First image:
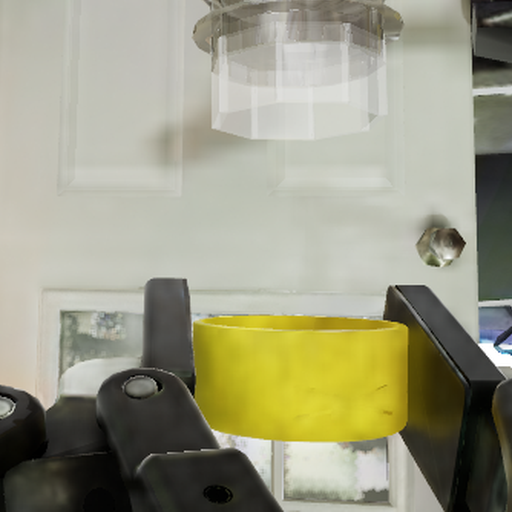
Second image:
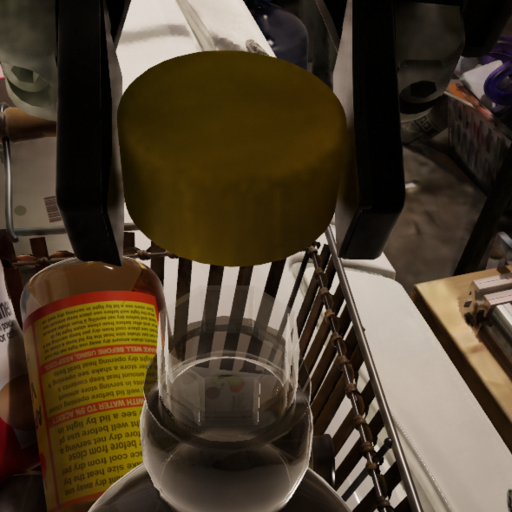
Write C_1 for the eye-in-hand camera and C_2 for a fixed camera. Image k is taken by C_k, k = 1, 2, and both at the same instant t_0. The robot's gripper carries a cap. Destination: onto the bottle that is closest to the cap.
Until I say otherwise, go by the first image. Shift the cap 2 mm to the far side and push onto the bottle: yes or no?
No. That move goes the wrong way. Swing the cap's tail end 6.0° to the near side, pivoting on its leading end. Move the cap 2 mm to the near side. Then push it straight on.

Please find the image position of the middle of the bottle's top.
[297, 122]

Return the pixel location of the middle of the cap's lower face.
[298, 322]

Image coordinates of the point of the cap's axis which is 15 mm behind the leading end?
[298, 415]

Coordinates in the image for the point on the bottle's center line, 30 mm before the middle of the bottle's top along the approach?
[298, 304]

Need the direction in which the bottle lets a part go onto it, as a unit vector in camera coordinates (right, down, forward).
[0.02, -0.99, 0.15]

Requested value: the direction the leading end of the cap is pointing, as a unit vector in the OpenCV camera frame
[0.01, -1.00, 0.05]

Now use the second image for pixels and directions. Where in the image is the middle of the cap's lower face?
[231, 193]

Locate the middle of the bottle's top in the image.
[228, 330]

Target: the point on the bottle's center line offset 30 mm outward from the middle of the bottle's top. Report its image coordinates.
[228, 201]

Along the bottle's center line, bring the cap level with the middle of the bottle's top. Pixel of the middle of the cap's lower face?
[230, 335]

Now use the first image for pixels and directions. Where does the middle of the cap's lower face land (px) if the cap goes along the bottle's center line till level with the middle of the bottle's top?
[297, 125]
